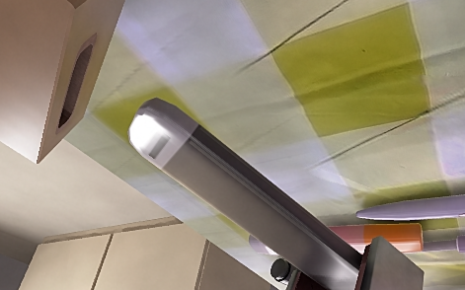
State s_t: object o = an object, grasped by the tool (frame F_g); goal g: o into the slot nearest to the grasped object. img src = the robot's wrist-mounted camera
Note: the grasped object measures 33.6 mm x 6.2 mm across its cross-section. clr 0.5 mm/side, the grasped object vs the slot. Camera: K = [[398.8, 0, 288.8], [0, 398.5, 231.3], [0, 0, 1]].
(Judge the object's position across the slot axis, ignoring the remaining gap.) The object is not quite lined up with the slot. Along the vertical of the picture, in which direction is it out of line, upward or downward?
Upward
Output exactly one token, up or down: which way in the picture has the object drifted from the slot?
up
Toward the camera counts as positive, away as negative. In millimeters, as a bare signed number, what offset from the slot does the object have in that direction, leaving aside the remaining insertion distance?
-3
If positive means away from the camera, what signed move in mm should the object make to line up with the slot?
-3 mm
